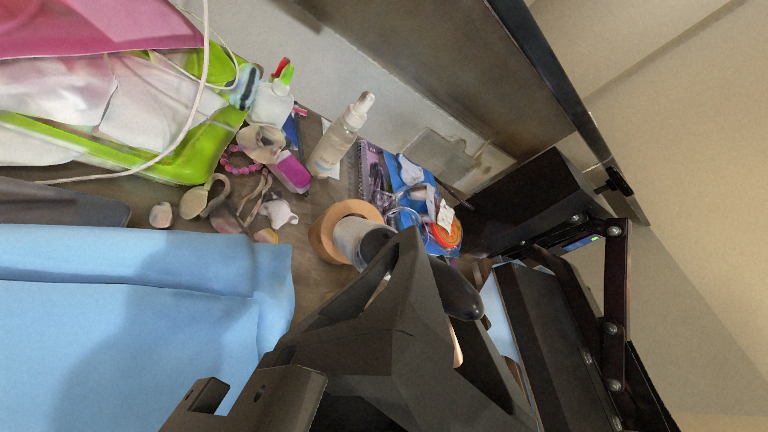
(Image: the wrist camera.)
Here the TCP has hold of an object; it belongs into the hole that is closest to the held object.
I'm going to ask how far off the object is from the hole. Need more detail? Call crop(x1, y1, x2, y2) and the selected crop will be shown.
crop(290, 190, 390, 290)
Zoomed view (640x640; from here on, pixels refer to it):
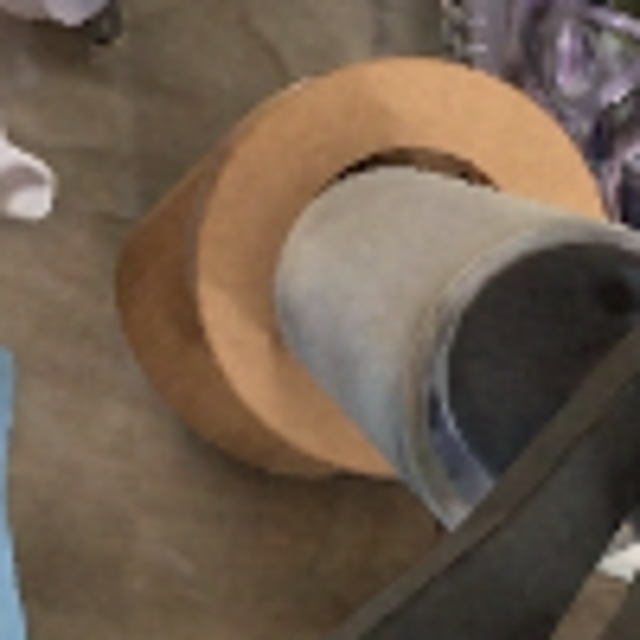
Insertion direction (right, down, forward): [-0.30, -0.02, 0.95]
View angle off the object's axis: 16 deg
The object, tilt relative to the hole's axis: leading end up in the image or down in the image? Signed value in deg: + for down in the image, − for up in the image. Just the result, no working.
-4
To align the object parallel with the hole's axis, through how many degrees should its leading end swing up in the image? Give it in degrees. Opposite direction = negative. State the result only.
-4
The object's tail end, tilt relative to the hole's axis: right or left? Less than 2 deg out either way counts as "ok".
Right
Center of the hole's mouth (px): (412,267)
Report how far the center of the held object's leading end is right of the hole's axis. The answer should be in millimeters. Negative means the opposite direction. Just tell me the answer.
-4
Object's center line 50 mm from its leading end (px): (470,340)
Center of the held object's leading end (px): (391,284)
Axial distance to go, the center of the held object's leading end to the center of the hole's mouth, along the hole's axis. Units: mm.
Can't tell exactly when looking along the axis: roughly 0 to 20 mm. A look from the side would help.
